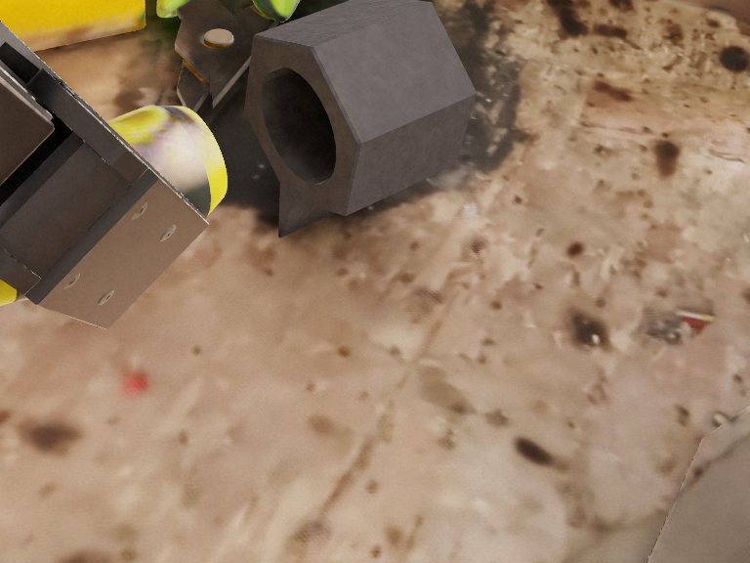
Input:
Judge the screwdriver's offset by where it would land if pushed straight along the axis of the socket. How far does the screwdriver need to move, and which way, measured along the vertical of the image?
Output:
2.4 mm toward the bottom
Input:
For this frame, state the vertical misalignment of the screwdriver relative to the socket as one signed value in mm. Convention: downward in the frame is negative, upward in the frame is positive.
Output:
+2.4 mm
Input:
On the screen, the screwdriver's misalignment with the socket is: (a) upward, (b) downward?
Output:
(a) upward
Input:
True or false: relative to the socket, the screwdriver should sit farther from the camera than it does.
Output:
True
